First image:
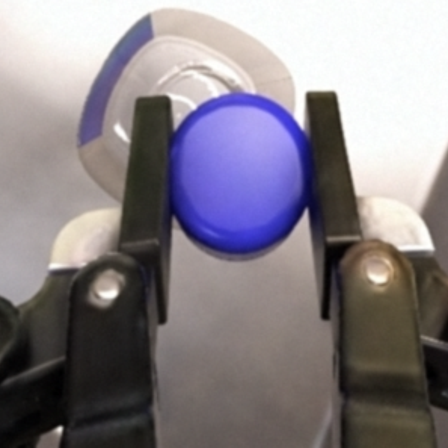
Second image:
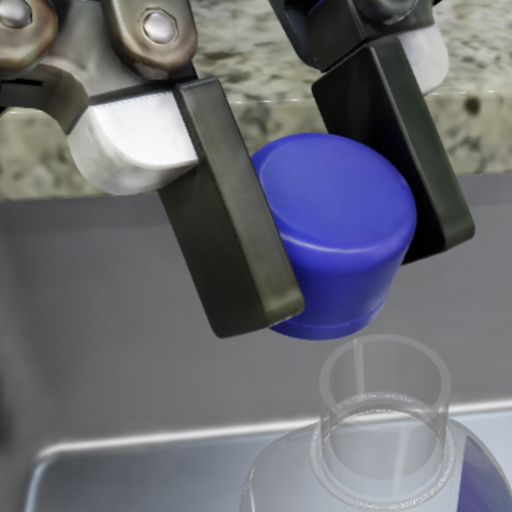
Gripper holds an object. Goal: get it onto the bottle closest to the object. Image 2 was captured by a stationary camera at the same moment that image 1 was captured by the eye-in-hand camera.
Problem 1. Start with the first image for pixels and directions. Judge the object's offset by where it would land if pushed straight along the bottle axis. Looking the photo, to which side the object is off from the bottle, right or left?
Right
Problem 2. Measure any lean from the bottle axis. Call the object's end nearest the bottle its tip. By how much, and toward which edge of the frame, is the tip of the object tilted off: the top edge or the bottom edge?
15° toward the bottom edge
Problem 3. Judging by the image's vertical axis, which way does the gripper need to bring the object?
Up
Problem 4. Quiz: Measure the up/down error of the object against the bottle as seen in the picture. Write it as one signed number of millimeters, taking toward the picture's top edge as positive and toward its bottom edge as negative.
-14 mm
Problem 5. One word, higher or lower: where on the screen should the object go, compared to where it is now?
higher
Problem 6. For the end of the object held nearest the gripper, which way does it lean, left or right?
left
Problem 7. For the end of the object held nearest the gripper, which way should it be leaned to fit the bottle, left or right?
right
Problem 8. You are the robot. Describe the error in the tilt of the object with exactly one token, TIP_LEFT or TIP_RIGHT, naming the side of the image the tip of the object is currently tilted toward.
TIP_RIGHT
